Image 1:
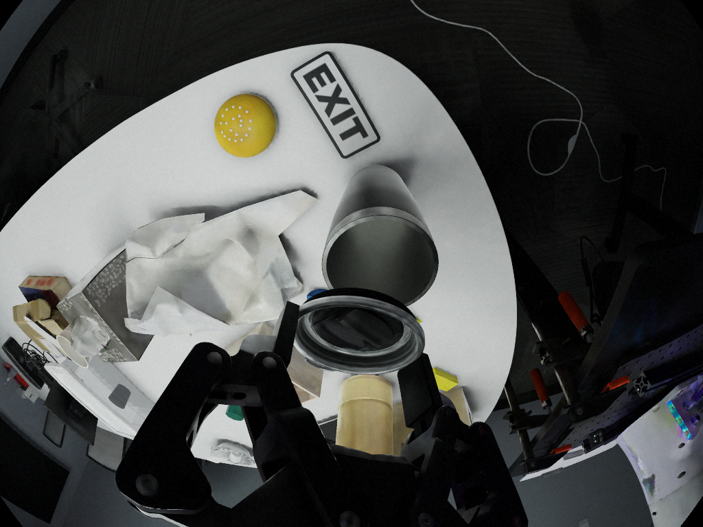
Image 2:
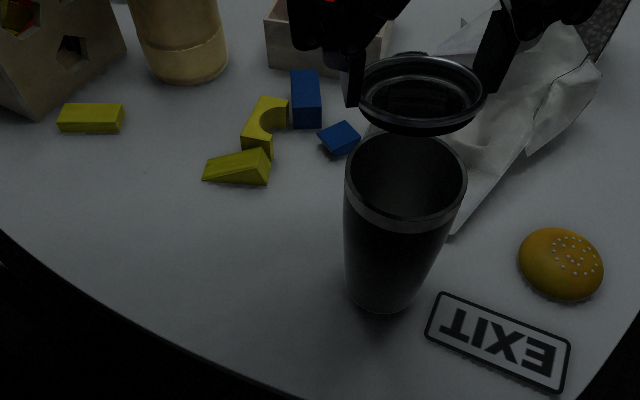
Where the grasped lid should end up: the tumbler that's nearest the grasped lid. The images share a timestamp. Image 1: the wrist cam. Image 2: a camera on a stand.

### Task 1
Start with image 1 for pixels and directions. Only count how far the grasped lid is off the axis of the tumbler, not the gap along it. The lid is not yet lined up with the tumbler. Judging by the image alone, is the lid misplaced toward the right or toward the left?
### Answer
Toward the left
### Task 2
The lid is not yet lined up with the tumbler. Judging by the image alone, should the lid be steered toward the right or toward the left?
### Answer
Toward the right
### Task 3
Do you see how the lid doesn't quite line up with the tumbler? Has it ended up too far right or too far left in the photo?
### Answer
It's ended up too far left.
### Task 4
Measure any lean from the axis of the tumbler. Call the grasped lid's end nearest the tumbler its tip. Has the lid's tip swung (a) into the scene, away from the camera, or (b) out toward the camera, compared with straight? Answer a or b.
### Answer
b
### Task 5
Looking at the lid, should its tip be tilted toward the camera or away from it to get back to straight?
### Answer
away
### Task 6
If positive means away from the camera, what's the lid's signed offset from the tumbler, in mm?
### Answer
+12.8 mm
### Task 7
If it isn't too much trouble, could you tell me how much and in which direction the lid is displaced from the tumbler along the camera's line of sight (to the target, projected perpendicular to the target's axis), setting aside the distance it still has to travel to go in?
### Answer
12.8 mm away from the camera
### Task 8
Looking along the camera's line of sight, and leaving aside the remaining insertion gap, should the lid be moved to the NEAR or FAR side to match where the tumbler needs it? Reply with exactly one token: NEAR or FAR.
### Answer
NEAR
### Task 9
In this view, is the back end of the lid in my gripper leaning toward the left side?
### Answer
Yes
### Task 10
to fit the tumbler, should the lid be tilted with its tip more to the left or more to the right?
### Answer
left
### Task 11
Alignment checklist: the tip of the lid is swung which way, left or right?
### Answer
right
